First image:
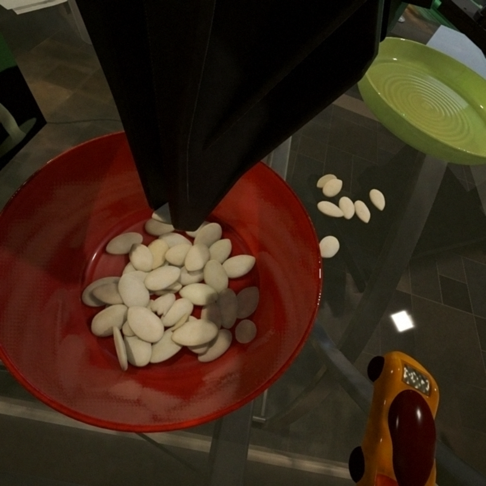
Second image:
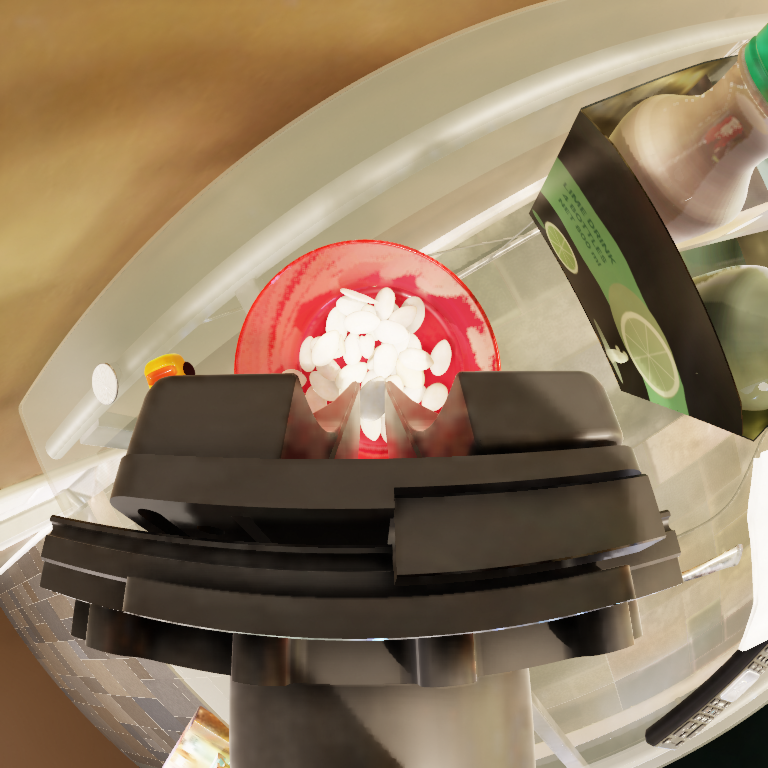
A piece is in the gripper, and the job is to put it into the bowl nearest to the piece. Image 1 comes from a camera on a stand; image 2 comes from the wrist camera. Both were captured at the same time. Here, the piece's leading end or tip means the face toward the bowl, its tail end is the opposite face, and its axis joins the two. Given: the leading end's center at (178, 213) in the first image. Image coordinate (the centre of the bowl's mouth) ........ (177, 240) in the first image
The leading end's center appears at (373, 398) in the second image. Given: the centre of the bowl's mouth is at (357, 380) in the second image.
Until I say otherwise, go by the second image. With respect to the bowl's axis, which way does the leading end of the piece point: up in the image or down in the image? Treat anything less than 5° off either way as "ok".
ok

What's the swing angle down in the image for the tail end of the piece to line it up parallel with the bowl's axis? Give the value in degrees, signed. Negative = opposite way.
-2.4

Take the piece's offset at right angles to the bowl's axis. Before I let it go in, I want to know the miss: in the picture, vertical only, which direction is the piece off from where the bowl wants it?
Down

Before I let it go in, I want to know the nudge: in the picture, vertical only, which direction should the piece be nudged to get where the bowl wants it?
Up

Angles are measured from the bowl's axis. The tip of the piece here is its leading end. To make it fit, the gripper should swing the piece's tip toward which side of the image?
Right

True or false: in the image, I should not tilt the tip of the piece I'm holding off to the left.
True

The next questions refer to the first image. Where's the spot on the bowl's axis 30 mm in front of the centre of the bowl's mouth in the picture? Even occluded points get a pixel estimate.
(178, 190)

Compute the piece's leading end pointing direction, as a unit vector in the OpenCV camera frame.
[-0.20, 0.51, 0.83]

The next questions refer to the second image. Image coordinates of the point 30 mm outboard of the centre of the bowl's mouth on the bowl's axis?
(337, 390)

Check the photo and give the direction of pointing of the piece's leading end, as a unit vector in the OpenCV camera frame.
[0.10, -0.16, 0.98]

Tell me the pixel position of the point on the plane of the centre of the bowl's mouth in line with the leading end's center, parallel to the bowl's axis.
(375, 397)

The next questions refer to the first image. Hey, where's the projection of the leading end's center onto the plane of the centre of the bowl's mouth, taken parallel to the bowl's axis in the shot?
(178, 217)

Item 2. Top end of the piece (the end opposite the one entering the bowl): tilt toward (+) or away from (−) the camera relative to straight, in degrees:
-4.6°

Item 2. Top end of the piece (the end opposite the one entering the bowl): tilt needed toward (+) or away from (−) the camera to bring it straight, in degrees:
4.6°
